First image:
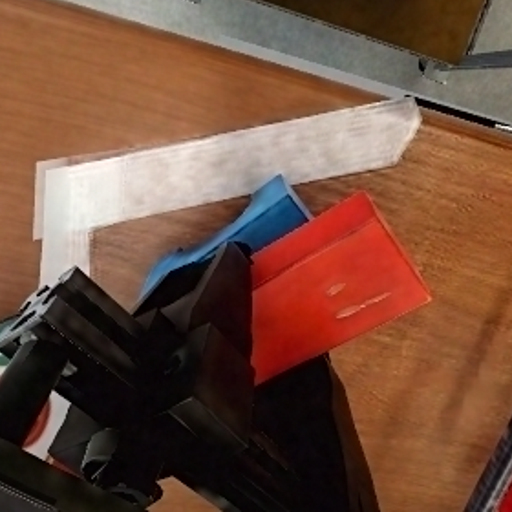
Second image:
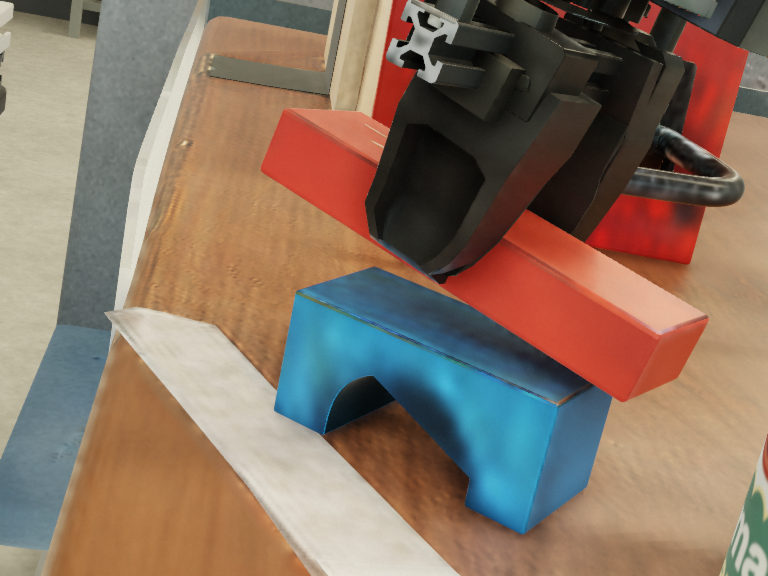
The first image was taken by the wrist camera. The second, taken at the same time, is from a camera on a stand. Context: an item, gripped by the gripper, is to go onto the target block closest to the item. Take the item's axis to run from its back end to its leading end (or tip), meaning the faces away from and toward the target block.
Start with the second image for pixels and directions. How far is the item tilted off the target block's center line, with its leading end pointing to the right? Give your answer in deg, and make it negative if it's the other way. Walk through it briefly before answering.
Leading end at (461, 273)
10 mm back along its center line: (482, 228)
If it were straight, that would be at (473, 225)
The difference has a component of 10.2 px to the right
At about 5.16 px/mm, that's 10.2 / 5.16 = 2.0 mm
Its back end leans asin(2.0 / 10) = 12° that way, so its leading end points to the left
=> -12
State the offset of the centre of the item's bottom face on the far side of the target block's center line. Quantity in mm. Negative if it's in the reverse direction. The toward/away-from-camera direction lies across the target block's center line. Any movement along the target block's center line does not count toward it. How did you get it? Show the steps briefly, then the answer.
The second image: leading end at (461, 273), target block at (457, 327)
The first image: leading end at (254, 303), target block at (238, 284)
Let g be the gap along the axis, d the offset away from the second image's camera, and s the offset to the right in the second image
s ≈ -1.6 mm
In the second image it looks 10.7 mm out along the axis: 0.94 g + 0.35 d = 10.7
In the first image it looks 4.5 mm across the axis (right is positive): 0.9 d - 0.43 s = 4.5
Solving: g = 9.8 mm, d = 4.2 mm
=> 4.2
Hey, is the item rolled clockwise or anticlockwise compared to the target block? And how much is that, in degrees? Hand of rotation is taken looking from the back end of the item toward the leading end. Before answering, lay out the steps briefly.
Across its leading end, its midline runs from (297, 170) to (651, 392)
Matched to the target block, that would run from (296, 170) to (652, 392)
So it's rolled about 1° clockwise
=> Clockwise, 1 degree
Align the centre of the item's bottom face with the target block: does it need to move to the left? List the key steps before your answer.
Leading end at (461, 273), target block at (457, 327)
Gap along the axis ≈ 9.8 mm
Pushed straight on, it lands at (451, 318)
Its miss has a component of 7.9 px to the left
Scale that way ≈ 5.06 px/mm
Offset = 7.9 / 5.06 = 1.6 mm
=> No
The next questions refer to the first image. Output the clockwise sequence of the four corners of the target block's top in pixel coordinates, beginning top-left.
(132, 306), (288, 192), (343, 263), (193, 368)
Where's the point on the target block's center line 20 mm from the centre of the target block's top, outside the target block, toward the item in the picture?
(238, 323)
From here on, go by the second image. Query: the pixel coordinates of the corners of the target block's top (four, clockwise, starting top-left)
(292, 289), (374, 264), (624, 367), (559, 406)
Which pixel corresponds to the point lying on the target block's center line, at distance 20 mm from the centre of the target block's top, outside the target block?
(479, 232)
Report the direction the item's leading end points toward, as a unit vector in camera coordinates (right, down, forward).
[-0.39, 0.86, 0.33]
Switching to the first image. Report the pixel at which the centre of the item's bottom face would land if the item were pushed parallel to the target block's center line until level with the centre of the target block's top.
(253, 285)
